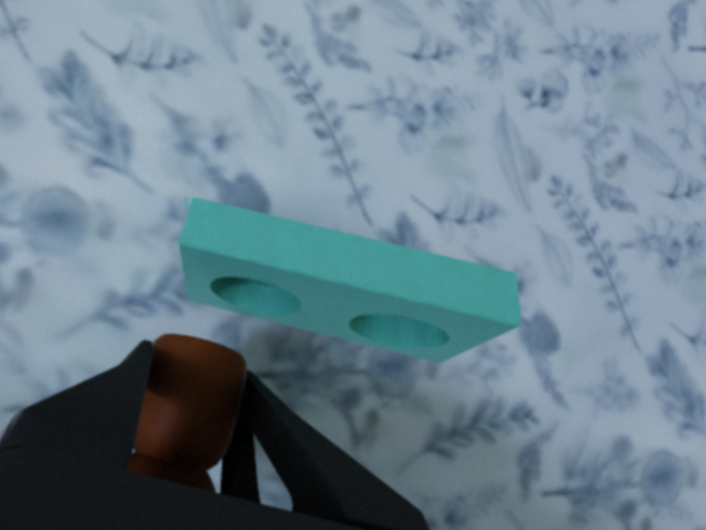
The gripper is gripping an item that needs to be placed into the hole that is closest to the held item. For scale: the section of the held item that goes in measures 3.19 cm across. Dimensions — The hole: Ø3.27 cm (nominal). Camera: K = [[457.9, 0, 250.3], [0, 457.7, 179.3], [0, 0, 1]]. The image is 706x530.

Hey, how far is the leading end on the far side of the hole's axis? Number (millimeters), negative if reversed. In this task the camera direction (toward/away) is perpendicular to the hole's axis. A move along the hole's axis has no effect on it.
-0.5
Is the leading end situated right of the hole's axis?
No
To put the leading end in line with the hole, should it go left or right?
Right
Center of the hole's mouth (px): (255, 296)
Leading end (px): (202, 348)
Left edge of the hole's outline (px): (209, 284)
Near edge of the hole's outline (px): (261, 281)
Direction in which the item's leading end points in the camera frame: [0.22, -0.82, 0.53]
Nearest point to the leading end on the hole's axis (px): (241, 359)
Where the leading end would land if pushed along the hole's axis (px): (219, 286)
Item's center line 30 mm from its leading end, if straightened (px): (173, 453)
